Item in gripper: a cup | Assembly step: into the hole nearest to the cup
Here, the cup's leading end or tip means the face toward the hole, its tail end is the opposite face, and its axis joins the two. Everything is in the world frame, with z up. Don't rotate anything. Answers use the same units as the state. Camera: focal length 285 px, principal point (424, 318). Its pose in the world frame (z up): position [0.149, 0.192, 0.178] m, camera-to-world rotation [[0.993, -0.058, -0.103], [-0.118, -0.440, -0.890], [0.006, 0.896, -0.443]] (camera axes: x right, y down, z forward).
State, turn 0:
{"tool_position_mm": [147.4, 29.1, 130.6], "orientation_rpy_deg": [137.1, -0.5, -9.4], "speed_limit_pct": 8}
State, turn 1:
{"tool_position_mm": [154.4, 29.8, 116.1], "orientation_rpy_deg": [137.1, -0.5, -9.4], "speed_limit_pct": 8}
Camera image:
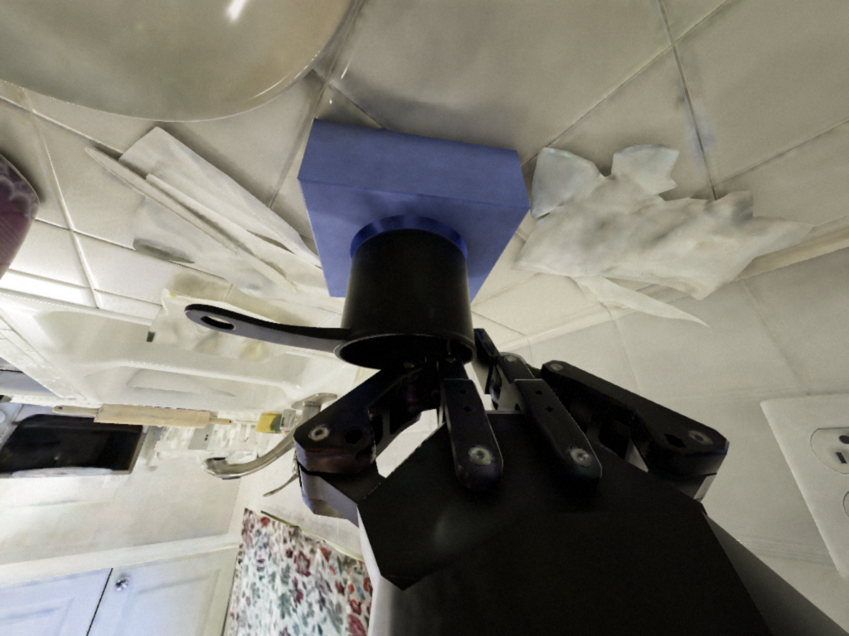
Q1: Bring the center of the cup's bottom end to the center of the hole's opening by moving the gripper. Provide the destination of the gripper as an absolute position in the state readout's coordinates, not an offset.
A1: [154.2, 29.0, 112.9]

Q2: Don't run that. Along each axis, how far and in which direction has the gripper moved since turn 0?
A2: [7.0, 0.7, -14.5]
